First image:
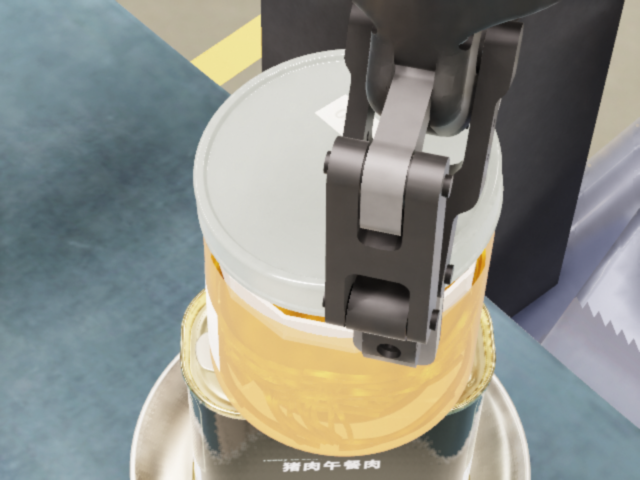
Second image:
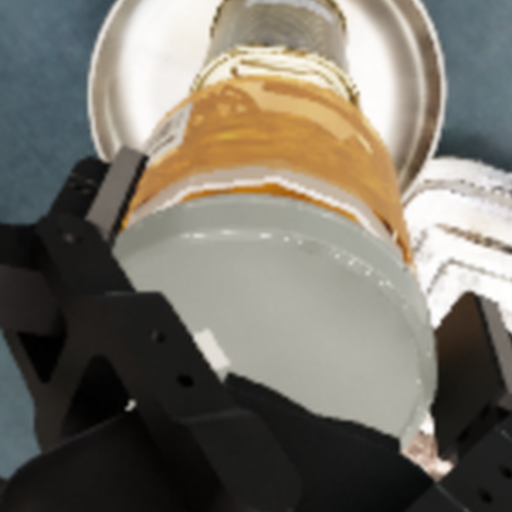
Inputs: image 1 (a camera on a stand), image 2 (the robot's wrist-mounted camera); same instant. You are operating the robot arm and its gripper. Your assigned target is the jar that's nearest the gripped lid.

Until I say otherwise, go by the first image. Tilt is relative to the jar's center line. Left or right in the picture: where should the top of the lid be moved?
Right

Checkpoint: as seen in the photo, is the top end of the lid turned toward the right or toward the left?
left

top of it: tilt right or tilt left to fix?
right
